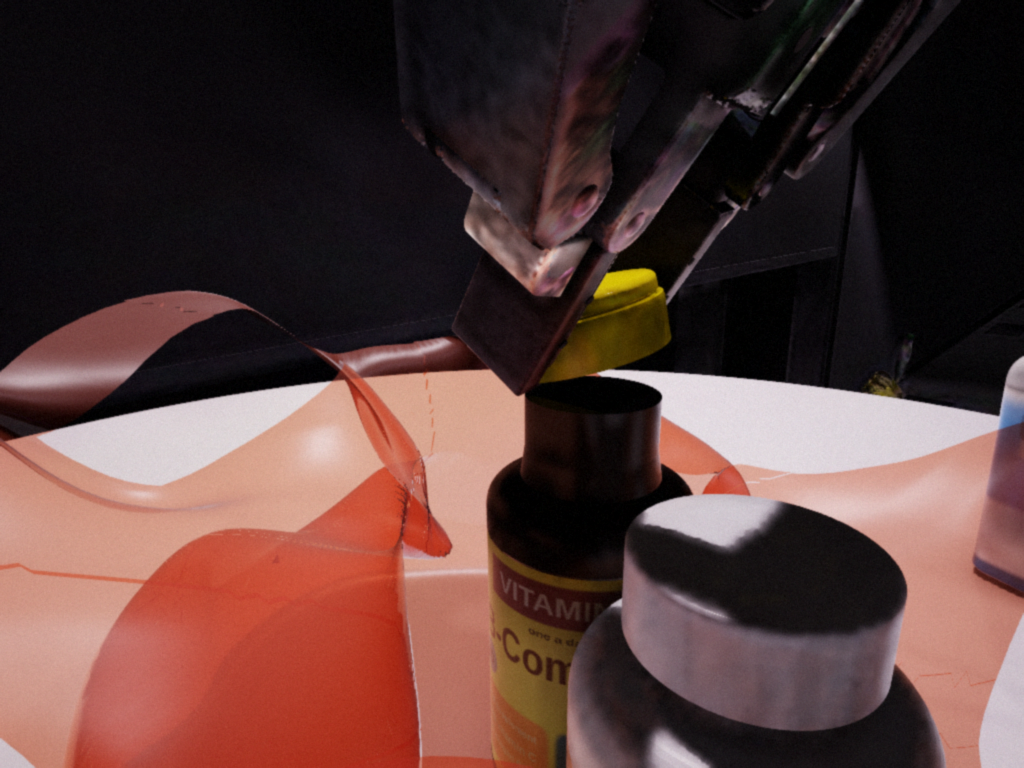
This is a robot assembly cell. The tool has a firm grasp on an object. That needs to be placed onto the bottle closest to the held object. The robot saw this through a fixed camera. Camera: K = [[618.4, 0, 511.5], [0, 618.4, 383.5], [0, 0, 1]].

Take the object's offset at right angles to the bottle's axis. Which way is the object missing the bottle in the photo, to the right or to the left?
It's missing it to the left.
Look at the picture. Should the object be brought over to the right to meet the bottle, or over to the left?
right
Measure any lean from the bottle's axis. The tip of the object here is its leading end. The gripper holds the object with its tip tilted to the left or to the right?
The tip is tilted to the right.
